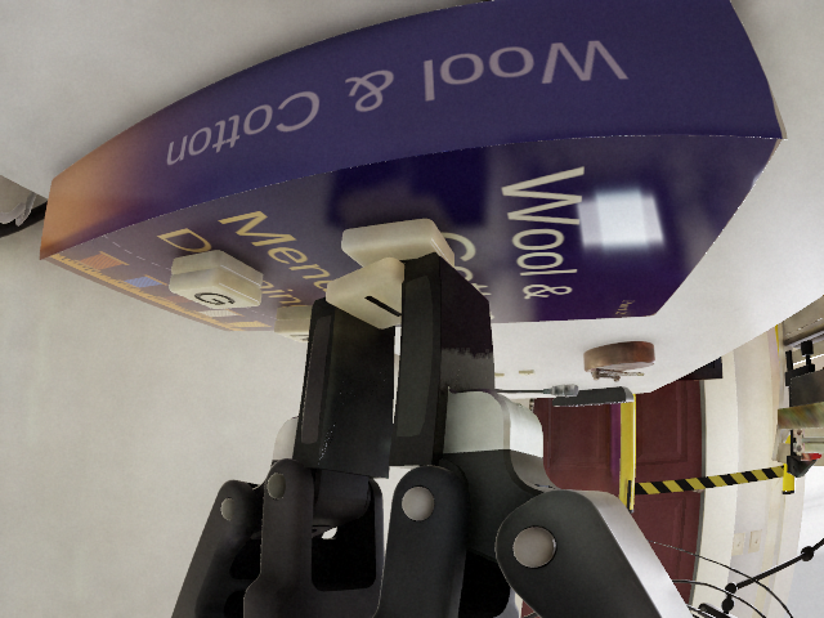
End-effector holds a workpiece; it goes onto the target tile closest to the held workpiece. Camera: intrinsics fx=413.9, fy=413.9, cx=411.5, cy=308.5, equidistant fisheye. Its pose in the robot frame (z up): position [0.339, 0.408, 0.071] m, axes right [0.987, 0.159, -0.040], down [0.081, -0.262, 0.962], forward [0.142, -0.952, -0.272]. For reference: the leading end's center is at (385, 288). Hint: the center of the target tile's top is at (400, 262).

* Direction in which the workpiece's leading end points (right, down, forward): [0.02, -0.89, 0.45]
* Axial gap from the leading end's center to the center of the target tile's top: 4.0 mm
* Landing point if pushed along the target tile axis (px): (386, 271)
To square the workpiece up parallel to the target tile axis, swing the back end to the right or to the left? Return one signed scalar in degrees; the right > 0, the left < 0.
-0.3
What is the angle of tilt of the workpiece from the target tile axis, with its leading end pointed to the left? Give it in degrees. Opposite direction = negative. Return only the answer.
0.3
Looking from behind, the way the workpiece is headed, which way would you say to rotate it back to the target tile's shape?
Clockwise.
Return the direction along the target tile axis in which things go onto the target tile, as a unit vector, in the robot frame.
[0.00, 0.00, -1.00]
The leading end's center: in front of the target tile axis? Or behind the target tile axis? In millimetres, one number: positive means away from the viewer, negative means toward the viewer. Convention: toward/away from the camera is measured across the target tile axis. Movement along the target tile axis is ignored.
6.0
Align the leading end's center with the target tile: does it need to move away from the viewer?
No
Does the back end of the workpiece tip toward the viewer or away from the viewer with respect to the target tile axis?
Toward
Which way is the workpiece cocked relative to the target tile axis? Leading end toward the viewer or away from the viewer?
Away
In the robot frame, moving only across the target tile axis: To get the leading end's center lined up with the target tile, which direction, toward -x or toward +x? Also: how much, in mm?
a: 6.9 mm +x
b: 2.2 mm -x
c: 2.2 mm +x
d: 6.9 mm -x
c
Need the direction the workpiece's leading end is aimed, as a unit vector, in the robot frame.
[0.01, -0.19, -0.98]
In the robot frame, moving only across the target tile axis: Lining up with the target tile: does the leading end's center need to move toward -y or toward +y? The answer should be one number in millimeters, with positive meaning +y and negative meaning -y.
6.3
